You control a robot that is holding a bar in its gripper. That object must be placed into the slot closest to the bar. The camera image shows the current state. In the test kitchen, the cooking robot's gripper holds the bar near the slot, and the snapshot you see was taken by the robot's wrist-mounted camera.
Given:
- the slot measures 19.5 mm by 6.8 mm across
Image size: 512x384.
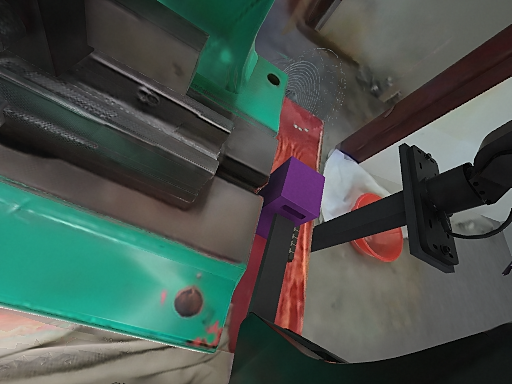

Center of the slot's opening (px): (293, 212)
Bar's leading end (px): (284, 218)
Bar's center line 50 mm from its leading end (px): (268, 286)
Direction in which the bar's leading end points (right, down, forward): [0.27, -0.79, 0.55]
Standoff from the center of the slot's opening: 0.0024 m
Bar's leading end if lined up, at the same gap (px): (292, 215)
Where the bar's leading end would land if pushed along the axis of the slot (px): (285, 215)
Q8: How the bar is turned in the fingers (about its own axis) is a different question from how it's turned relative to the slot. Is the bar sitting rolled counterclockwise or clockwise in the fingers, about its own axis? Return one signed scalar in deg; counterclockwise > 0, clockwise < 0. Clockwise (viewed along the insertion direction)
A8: +4
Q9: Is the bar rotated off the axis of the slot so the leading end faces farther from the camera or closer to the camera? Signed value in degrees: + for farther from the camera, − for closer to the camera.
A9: +1
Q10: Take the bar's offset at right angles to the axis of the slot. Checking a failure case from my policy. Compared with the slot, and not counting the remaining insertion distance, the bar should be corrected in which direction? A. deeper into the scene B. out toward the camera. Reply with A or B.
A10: B
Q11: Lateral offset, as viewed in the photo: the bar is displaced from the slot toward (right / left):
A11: Left
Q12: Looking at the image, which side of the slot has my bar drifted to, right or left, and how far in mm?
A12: Left, 4.8 mm
